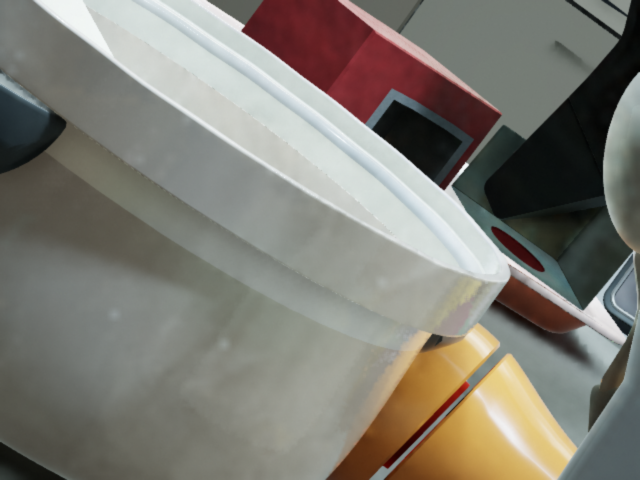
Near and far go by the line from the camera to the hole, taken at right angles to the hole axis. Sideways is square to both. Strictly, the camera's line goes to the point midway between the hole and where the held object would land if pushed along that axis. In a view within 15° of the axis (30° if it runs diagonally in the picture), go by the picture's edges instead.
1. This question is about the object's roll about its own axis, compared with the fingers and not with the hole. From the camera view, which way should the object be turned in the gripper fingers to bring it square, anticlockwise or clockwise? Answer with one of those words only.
anticlockwise
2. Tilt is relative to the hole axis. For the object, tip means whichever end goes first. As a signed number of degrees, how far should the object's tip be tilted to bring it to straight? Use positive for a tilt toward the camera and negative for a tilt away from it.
-7°
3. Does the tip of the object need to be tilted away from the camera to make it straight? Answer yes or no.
yes
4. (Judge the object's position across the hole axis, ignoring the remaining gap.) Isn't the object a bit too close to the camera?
Yes
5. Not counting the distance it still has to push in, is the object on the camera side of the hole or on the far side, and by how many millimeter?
On the camera side, 5.7 mm.
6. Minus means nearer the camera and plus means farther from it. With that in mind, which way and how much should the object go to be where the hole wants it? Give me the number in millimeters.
+5.7 mm
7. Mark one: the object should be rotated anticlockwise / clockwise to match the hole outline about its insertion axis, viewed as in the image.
anticlockwise
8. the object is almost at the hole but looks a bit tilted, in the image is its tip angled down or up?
its tip is angled down.
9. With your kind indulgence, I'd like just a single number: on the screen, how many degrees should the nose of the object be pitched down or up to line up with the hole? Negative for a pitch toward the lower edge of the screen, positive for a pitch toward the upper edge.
+4°
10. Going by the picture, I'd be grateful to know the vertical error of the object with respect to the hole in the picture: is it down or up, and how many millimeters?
Up, 9.5 mm
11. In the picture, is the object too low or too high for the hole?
It's too high in the picture.
